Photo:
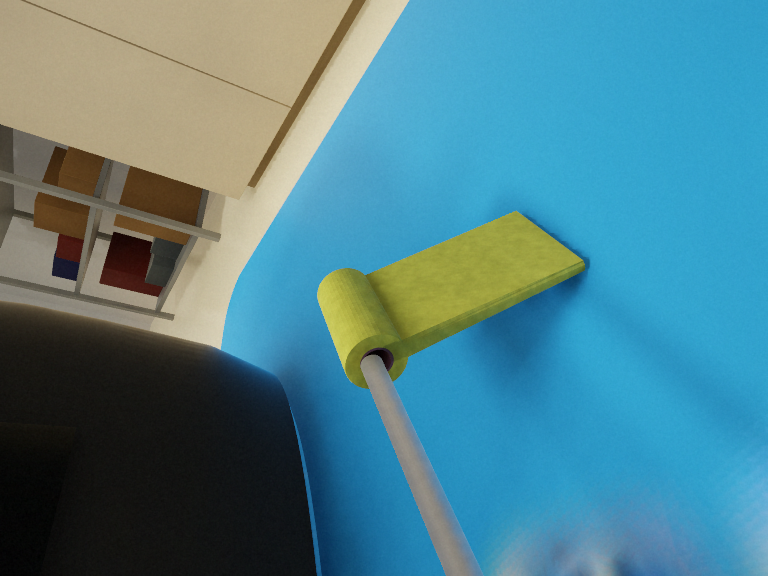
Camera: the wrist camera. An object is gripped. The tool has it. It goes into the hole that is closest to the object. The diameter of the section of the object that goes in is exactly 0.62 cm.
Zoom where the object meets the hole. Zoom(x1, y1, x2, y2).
zoom(300, 320, 440, 460)
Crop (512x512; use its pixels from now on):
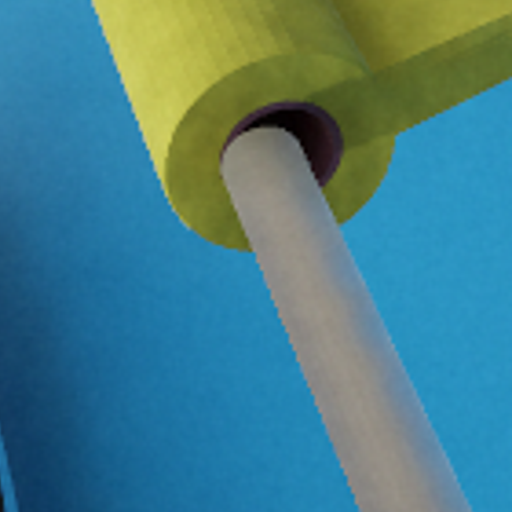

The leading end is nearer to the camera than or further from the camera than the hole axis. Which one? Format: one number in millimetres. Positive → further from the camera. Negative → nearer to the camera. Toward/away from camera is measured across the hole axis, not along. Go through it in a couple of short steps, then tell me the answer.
Leading end at (259, 158), hole at (281, 154)
Gap along the axis ≈ 1.4 mm
Pushed straight in, it lands at (254, 147)
Its miss has a component of 18.4 px nearer to the camera
Scale that way ≈ 10.88 px/mm
Offset = 18.4 / 10.88 = 1.7 mm
Final answer: -1.7

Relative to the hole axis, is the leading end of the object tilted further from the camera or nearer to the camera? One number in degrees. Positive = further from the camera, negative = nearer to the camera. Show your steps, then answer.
If it were straight, the object would be seen about 38° from end-on
It's seen about 39° from end-on
Its back end leans 39 - 38 = 1° further from the camera, so its leading end points nearer to the camera
Final answer: -1
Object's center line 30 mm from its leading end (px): (387, 446)
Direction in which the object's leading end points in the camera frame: [-0.27, -0.47, 0.84]
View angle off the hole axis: 38°
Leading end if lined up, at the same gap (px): (286, 165)
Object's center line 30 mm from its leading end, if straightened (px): (388, 442)
